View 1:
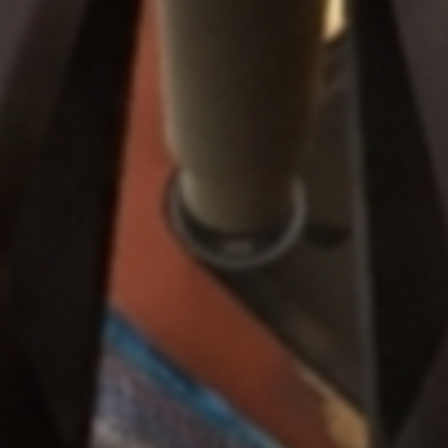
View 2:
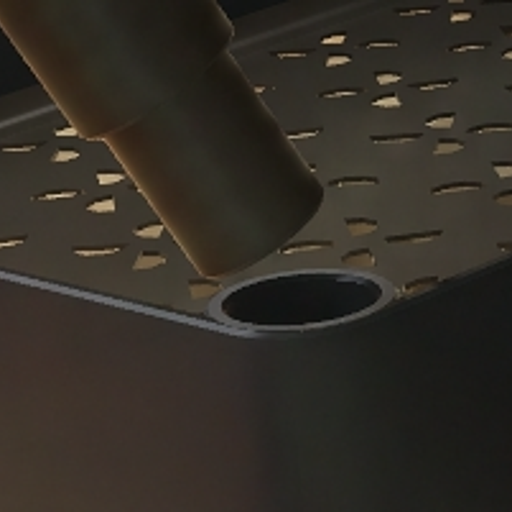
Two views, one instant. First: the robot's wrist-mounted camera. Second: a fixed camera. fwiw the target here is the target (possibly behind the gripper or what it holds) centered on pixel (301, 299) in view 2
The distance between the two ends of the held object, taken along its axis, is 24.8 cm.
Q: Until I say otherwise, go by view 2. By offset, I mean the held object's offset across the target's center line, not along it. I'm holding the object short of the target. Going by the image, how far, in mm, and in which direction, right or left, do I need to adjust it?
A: 2.7 mm, right
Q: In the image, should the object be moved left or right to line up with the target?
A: Right
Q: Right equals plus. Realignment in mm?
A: 2.7 mm
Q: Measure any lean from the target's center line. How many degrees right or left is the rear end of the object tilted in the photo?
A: 29° left.
